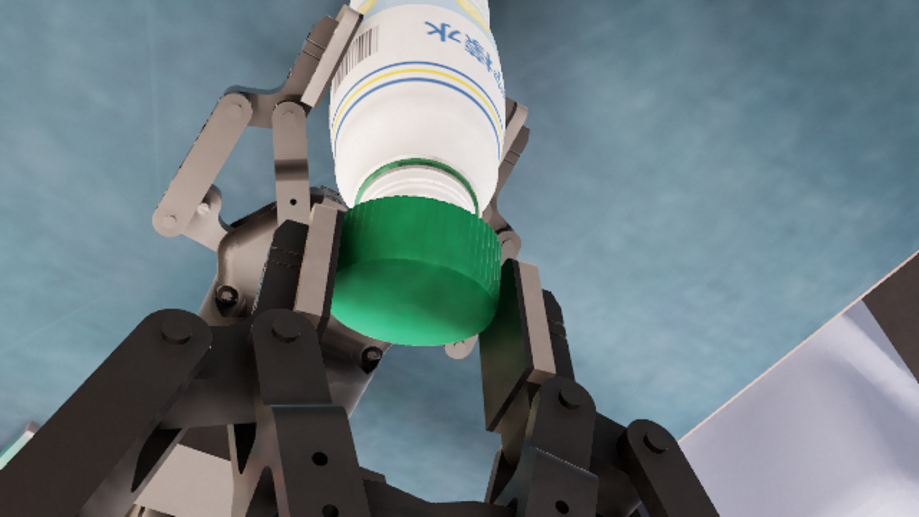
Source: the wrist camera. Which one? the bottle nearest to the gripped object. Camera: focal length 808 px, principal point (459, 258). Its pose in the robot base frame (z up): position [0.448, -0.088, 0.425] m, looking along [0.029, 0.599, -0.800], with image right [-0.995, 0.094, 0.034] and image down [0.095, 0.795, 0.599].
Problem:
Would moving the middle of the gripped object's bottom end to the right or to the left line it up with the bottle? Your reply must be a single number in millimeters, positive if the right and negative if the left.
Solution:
0.0

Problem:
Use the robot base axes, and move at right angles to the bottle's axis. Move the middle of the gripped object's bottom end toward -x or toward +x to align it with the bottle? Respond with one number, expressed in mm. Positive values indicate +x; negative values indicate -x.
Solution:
2.8

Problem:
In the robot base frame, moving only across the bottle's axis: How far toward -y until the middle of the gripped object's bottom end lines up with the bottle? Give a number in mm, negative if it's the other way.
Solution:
-19.6

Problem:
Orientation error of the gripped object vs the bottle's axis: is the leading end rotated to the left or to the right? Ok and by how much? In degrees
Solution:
Right, 5 deg

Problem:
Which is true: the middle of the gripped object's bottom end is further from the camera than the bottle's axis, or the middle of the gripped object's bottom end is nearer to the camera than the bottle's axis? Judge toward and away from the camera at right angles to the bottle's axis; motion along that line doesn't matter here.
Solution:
Nearer

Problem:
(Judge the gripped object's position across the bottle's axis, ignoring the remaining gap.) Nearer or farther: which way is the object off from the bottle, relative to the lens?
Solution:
Nearer

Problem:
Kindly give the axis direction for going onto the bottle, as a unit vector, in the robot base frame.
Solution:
[0.00, 0.00, -1.00]

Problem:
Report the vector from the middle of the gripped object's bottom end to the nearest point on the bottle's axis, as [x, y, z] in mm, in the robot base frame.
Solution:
[2.8, 19.6, 0.0]

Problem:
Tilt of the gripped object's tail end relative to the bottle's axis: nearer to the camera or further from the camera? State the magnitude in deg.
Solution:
Further, 20 deg
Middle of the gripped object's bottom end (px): (416, 247)
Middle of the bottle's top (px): (416, 243)
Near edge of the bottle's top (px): (416, 192)
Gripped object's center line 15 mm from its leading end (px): (409, 300)
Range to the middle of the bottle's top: 23.3 cm
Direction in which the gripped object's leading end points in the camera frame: [0.07, -0.83, 0.55]

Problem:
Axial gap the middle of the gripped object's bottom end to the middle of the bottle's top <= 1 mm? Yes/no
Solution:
No
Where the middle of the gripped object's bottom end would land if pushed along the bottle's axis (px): (417, 184)
